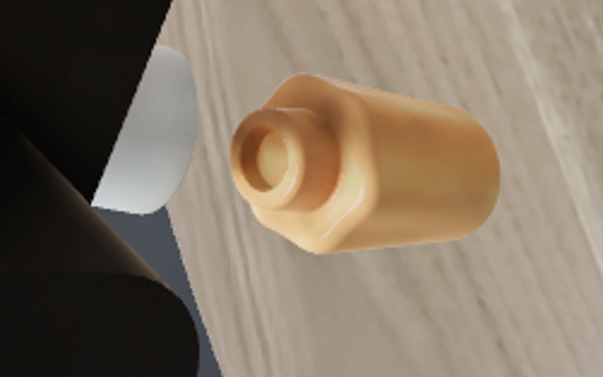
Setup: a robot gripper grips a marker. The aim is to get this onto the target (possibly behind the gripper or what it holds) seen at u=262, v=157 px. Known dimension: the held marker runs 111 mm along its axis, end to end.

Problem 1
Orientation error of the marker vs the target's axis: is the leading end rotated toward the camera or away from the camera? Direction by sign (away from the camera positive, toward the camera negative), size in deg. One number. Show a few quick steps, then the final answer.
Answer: If it were straight, the marker would be seen about 49° from end-on
It's seen about 60° from end-on
Its back end leans 60 - 49 = 11° away from the camera, so its leading end points toward the camera
Answer: -11

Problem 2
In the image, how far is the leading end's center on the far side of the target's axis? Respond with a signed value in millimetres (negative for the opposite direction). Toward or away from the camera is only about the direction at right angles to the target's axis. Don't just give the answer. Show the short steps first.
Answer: Leading end at [152, 129], target at [262, 157]
Gap along the axis ≈ 12.5 mm
Pushed straight on, it lands at [241, 137]
Its miss has a component of 22.1 px away from the camera
Scale that way ≈ 6.8 px/mm
Offset = 22.1 / 6.8 = 3.3 mm
Answer: +3.3
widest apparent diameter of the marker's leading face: 169 px
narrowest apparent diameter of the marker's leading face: 87 px
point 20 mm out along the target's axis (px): [115, 145]
